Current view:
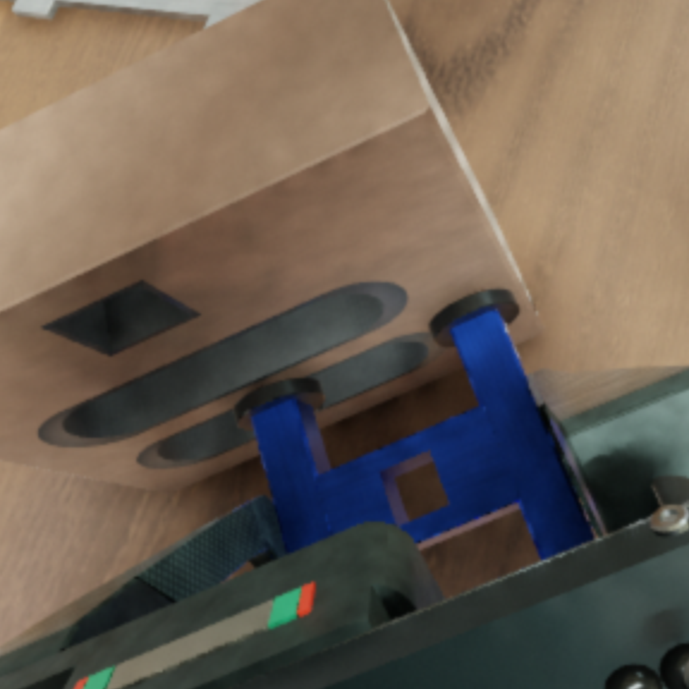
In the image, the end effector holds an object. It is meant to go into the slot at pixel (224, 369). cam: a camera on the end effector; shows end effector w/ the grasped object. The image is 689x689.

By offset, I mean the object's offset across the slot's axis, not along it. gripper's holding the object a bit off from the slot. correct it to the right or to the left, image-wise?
to the left
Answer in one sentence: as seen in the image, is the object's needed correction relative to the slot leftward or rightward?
Its needed correction is leftward.
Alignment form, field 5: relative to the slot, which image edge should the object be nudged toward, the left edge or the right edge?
Left edge
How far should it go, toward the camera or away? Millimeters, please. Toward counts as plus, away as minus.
+13.1 mm
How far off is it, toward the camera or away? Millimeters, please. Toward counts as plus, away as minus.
-13.1 mm
